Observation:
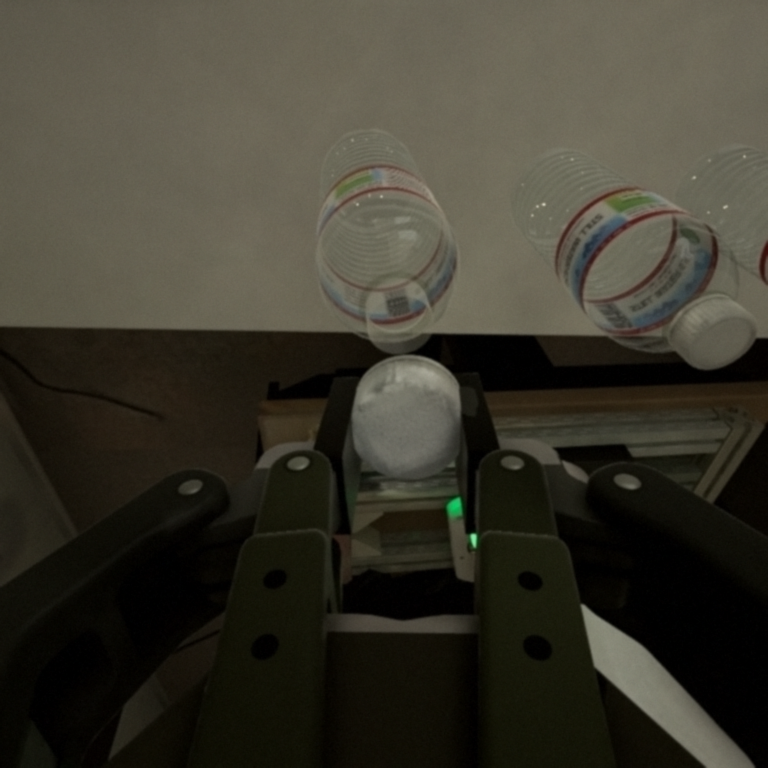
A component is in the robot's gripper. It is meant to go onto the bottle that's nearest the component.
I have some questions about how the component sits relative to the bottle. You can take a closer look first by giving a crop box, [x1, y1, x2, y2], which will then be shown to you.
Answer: [180, 160, 570, 550]
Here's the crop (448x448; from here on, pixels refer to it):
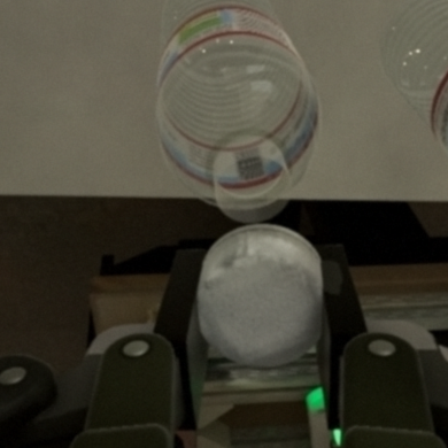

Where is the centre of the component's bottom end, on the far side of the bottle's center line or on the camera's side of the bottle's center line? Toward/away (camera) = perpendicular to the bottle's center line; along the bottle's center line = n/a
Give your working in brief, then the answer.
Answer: Leading end at (262, 281), bottle at (249, 170)
Gap along the axis ≈ 67.9 mm
Pushed straight on, it lands at (236, 145)
Its miss has a component of 27.3 px towards the camera
Scale that way ≈ 2.69 px/mm
Offset = 27.3 / 2.69 = 10.1 mm
Answer: camera's side

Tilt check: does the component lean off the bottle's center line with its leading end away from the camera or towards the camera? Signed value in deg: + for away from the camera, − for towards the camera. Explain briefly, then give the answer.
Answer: Leading end at (262, 281)
10 mm back along its center line: (261, 303)
If it were straight, that would be at (268, 311)
The difference has a component of 7.8 px towards the camera
At about 3.36 px/mm, that's 7.8 / 3.36 = 2.3 mm
Its back end leans asin(2.3 / 10) = 13° that way, so its leading end points away from the camera
Answer: 13
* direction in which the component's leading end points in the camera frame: [0.07, -0.44, 0.89]
